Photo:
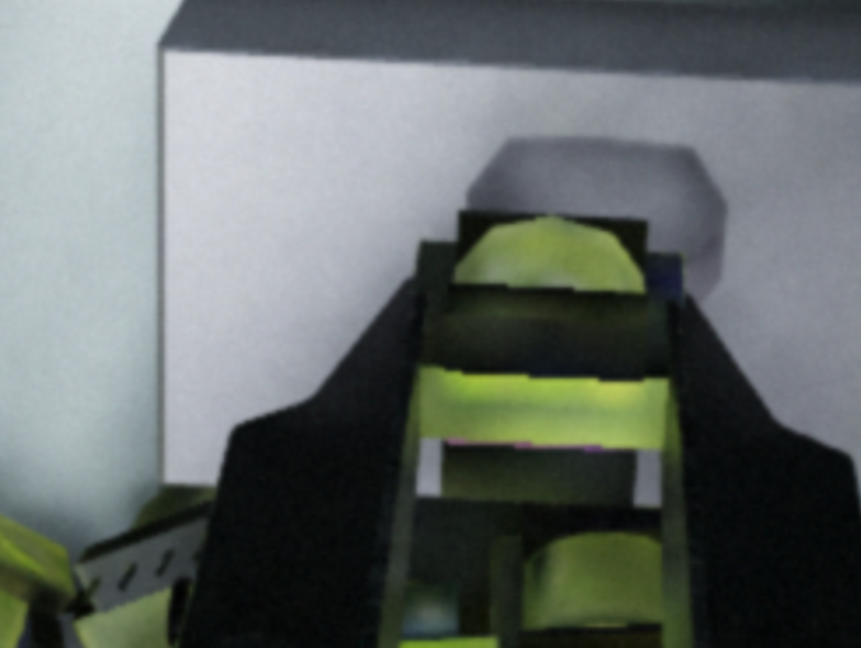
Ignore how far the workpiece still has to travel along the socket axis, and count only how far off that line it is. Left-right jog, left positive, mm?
-4 mm

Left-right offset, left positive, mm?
4 mm

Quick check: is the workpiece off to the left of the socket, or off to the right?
It's off to the left.

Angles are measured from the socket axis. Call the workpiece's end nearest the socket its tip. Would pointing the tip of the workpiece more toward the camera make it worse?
Yes

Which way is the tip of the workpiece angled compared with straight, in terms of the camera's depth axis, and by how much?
Toward the camera, 10°
